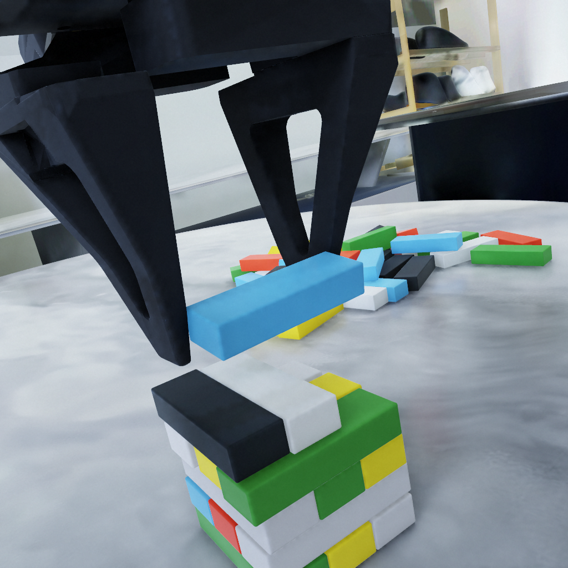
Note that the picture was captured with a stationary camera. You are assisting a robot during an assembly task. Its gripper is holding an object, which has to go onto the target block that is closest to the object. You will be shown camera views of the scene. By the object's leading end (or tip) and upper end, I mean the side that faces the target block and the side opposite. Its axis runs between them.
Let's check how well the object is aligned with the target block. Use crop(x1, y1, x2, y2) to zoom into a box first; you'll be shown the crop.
crop(120, 268, 420, 568)
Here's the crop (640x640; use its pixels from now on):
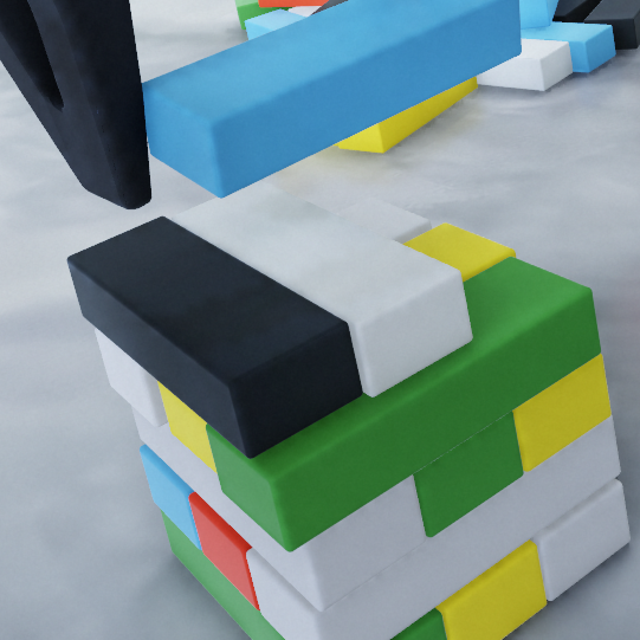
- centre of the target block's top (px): [429, 260]
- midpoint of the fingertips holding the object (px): [280, 123]
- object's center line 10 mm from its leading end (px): [338, 34]
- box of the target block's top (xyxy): [341, 219, 518, 307]
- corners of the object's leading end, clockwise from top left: [149, 156], [443, 26], [523, 55], [220, 201]
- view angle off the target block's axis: 63 degrees
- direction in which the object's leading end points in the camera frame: [0.10, 0.91, 0.39]
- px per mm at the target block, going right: 6.9
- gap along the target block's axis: 28.7 mm
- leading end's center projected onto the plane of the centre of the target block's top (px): [385, 294]

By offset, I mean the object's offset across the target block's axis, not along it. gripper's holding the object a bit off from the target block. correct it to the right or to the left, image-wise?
to the right

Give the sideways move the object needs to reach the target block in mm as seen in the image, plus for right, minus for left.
+7.0 mm

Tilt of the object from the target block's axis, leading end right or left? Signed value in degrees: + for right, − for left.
-5

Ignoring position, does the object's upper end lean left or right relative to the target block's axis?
right

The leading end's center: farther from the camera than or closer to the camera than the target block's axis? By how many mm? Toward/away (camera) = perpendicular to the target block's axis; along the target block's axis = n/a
closer, 7.4 mm

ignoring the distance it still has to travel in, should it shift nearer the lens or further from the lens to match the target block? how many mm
further from the lens, 7.4 mm

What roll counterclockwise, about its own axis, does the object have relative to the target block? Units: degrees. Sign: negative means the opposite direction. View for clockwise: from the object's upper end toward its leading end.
3

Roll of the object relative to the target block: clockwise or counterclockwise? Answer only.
counterclockwise

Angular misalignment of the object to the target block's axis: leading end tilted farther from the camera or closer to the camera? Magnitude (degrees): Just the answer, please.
farther, 8 degrees

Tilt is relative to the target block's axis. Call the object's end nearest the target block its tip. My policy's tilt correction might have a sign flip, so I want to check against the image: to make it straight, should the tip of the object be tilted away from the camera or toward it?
The tip should be tilted toward the camera.
